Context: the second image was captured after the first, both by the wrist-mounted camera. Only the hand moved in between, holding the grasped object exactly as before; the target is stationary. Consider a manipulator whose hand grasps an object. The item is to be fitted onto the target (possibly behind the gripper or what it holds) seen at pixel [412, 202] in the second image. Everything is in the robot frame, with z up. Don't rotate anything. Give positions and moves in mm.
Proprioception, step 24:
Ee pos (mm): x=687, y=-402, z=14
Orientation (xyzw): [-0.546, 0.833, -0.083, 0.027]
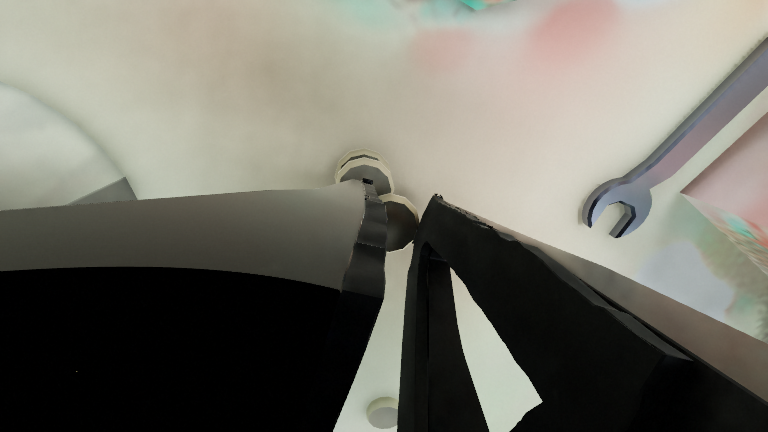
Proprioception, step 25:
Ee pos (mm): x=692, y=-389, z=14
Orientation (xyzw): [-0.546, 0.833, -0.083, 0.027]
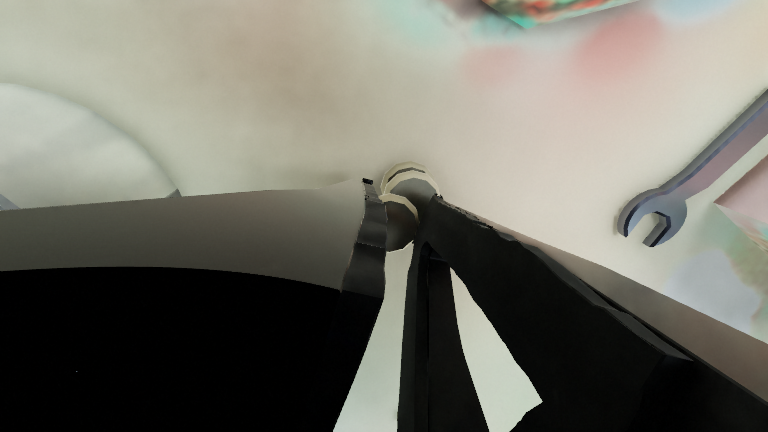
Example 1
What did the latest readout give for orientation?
[-0.546, 0.833, -0.083, 0.027]
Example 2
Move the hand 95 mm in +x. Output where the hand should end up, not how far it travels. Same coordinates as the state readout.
x=787, y=-389, z=14
